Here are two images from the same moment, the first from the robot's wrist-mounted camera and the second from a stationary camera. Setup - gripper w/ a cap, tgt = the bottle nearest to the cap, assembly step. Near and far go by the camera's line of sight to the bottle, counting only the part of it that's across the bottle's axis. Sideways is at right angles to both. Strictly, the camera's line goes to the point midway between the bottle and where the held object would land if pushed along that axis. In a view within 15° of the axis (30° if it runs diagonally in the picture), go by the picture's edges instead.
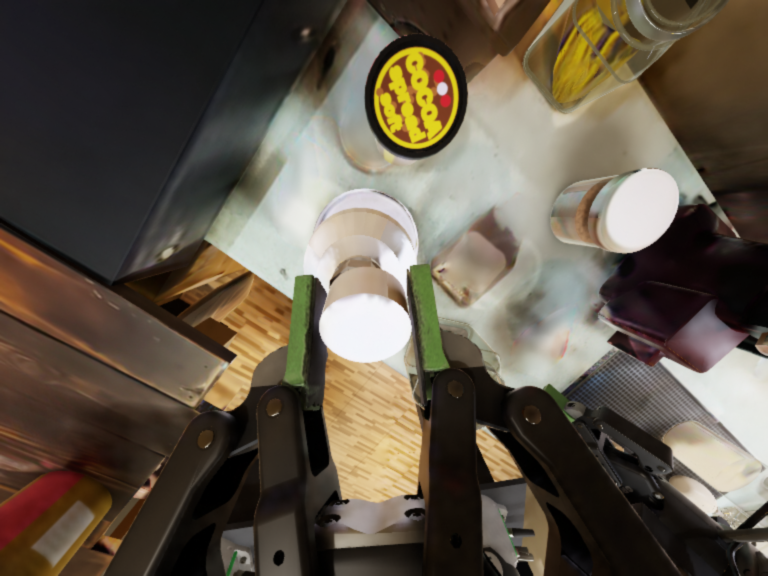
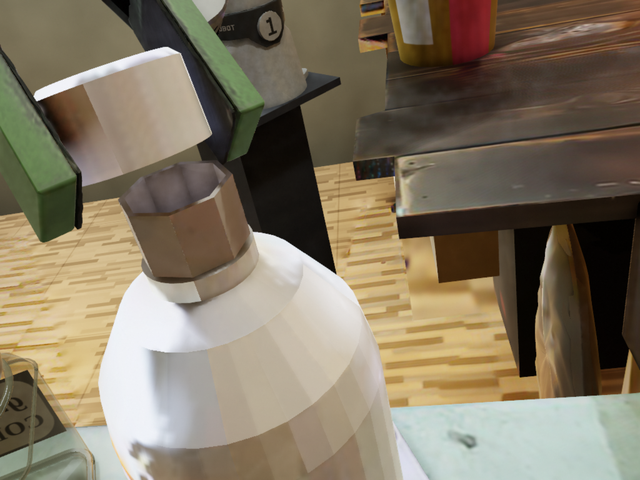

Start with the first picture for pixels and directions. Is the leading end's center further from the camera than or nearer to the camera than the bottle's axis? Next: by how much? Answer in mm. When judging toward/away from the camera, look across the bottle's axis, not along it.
1 mm nearer
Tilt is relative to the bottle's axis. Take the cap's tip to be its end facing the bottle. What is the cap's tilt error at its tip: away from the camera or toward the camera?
The tip is off by 16° toward the camera.
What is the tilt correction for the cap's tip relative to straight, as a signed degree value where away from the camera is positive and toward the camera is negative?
+16°
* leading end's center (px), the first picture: [367, 301]
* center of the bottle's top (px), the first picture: [357, 294]
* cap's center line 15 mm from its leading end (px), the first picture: [366, 324]
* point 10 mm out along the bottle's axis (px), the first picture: [356, 302]
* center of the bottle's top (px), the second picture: [174, 186]
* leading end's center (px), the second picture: [142, 159]
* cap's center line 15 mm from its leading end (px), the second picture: [114, 94]
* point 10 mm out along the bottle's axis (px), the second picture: [160, 148]
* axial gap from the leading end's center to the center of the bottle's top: 9 mm
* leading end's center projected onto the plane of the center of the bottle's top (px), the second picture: [156, 195]
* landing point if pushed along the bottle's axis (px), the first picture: [367, 293]
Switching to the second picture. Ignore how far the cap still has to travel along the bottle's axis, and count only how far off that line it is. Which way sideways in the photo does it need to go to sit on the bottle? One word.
right
